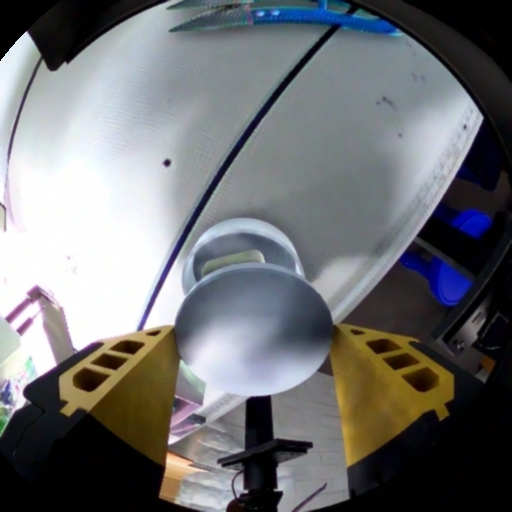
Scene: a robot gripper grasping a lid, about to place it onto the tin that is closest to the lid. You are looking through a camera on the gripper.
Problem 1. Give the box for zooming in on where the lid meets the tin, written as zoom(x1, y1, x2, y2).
zoom(150, 190, 380, 420)
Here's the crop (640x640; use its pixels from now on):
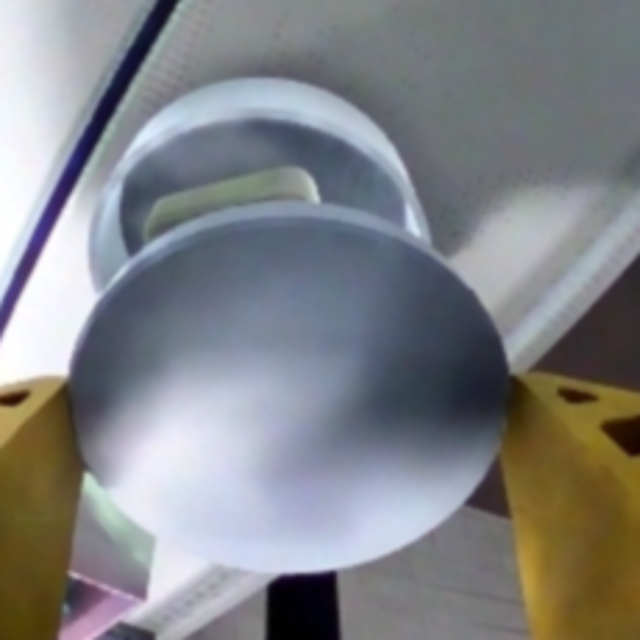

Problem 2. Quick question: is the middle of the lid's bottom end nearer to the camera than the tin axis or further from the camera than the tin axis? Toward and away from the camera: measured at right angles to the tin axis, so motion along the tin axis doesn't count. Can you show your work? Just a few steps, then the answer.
Leading end at (289, 405), tin at (257, 275)
Gap along the axis ≈ 24.9 mm
Pushed straight on, it lands at (288, 313)
Its miss has a component of 37.2 px further from the camera
Scale that way ≈ 4.33 px/mm
Offset = 37.2 / 4.33 = 8.6 mm
So: Further

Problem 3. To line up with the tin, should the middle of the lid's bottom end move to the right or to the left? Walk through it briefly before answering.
Leading end at (289, 405), tin at (257, 275)
Gap along the axis ≈ 24.9 mm
Pushed straight on, it lands at (288, 313)
Its miss has a component of 32.0 px to the right
Scale that way ≈ 5.32 px/mm
Offset = 32.0 / 5.32 = 6.0 mm
So: Left

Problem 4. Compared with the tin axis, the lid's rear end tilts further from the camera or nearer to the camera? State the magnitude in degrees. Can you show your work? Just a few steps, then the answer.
If it were straight, the lid would be seen about 45° from end-on
It's seen about 35° from end-on
Its rear end leans 45 - 35 = 10° nearer to the camera, so its leading end points further from the camera
So: Nearer, 10°
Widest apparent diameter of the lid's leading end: 417 px
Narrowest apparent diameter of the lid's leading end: 343 px
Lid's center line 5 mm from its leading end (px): (289, 424)
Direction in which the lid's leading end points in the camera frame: [-0.01, -0.26, 0.97]
